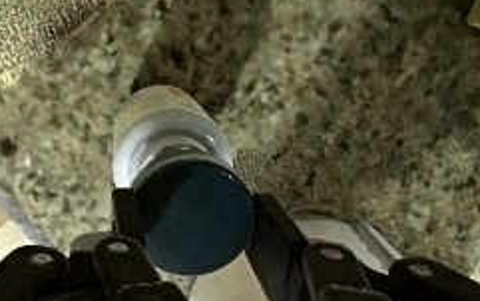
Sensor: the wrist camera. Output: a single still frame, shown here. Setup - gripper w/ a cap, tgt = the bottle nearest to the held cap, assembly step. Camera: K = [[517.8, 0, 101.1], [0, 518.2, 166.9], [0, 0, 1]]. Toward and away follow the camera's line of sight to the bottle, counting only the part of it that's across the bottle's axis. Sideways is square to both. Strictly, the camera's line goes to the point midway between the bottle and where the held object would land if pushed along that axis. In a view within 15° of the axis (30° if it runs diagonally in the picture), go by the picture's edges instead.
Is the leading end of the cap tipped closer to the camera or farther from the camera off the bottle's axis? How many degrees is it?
closer, 4°
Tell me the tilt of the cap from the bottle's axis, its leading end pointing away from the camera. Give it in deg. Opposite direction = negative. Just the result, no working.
-4
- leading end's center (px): (185, 205)
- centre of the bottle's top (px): (178, 184)
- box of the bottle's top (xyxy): [136, 143, 220, 224]
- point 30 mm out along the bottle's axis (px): (188, 213)
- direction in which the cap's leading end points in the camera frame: [0.02, -0.34, 0.94]
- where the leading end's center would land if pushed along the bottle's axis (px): (178, 185)
